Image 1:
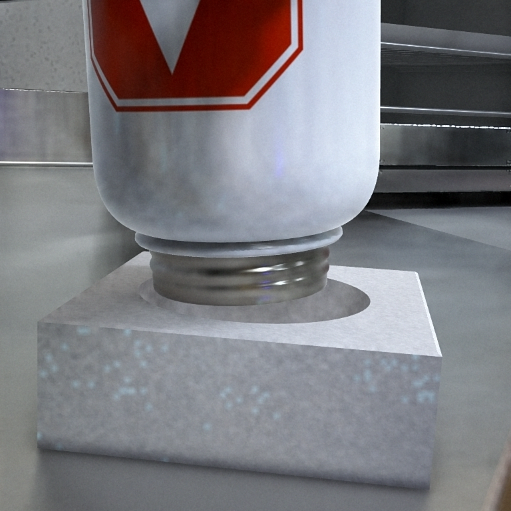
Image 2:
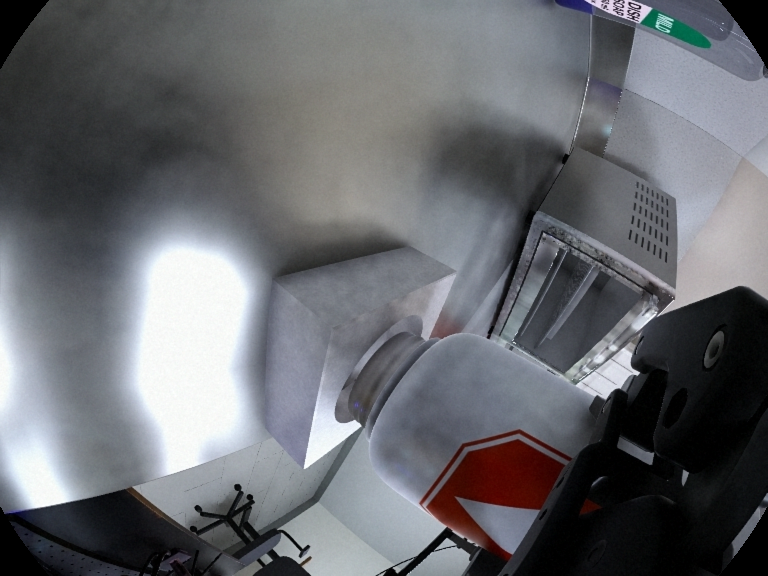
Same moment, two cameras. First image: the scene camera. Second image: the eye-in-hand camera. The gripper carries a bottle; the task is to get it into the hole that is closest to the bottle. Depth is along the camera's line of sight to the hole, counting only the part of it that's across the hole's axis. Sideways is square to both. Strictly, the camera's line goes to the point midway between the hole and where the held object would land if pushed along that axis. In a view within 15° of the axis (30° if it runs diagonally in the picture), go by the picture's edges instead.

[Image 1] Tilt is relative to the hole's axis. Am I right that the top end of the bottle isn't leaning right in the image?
Yes

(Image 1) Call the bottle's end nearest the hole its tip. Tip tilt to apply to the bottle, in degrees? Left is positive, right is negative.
+4°

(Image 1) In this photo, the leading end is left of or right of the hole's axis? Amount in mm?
left, 5 mm

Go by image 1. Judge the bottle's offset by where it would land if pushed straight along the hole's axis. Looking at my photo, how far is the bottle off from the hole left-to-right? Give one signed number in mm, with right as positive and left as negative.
-5 mm

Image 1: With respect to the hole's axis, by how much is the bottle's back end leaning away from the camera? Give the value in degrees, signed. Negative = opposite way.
0

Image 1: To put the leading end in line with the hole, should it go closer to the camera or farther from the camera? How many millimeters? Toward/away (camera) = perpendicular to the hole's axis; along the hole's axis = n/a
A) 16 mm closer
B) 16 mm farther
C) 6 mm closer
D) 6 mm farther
D

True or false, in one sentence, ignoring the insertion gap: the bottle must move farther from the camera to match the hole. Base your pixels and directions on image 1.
True, it must move farther from the camera.
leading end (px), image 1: [240, 284]
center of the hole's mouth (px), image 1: [254, 292]
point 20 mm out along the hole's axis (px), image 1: [257, 233]
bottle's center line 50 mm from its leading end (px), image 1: [235, 131]
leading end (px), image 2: [383, 375]
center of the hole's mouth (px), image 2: [382, 372]
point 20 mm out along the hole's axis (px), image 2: [409, 392]
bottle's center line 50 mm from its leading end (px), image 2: [459, 425]
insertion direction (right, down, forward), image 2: [-0.76, -0.48, 0.44]
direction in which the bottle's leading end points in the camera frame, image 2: [-0.77, -0.42, 0.49]
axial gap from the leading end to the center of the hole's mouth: 4 mm
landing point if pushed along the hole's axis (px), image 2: [378, 371]
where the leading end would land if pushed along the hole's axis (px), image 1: [239, 295]
